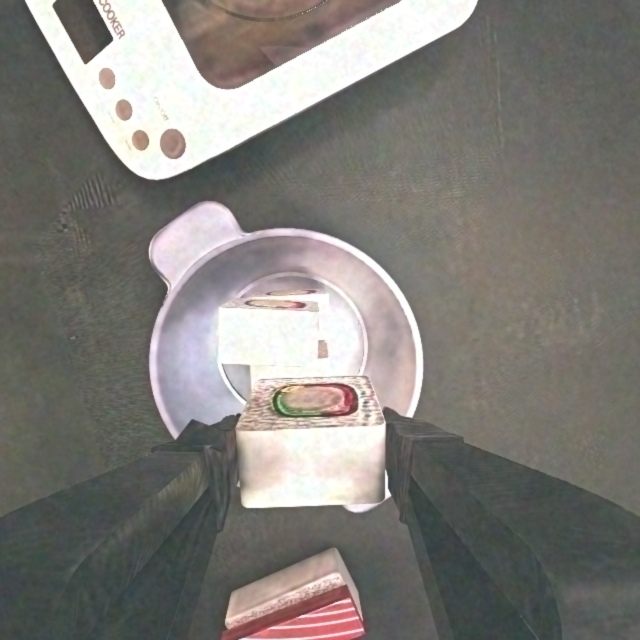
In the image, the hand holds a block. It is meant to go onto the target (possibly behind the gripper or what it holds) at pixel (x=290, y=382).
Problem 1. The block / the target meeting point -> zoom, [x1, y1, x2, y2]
[220, 300, 450, 530]
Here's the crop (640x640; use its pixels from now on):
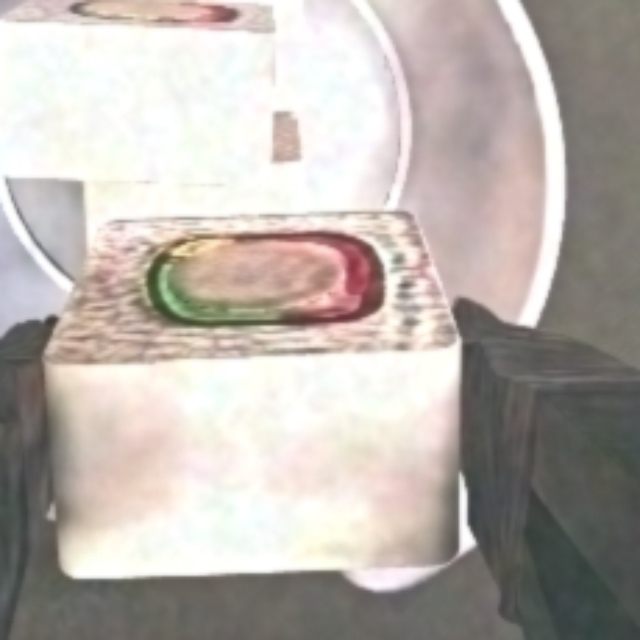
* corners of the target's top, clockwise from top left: x=83, y=172, x=300, y=159, x=307, y=282, x=93, y=296
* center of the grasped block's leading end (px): x=261, y=295
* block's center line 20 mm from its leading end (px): x=261, y=375
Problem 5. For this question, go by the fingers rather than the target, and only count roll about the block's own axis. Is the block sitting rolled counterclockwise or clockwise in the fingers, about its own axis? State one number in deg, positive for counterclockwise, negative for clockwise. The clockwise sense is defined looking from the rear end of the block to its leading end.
1.2
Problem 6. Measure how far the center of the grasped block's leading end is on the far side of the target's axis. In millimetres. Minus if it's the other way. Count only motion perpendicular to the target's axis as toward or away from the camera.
-8.1
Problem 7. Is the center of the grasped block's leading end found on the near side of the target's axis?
yes
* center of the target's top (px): x=196, y=228
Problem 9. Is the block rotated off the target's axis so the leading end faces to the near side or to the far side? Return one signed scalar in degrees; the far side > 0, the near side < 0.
-3.8
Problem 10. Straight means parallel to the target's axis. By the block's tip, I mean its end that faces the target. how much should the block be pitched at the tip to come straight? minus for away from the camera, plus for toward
-3.8°
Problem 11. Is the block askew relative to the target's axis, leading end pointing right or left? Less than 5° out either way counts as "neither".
neither
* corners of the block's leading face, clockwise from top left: x=104, y=218, x=411, y=208, x=412, y=370, x=114, y=379
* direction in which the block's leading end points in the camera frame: [-0.01, -0.21, 0.98]
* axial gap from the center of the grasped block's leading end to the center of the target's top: 53.0 mm
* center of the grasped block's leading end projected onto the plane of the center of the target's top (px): x=253, y=182
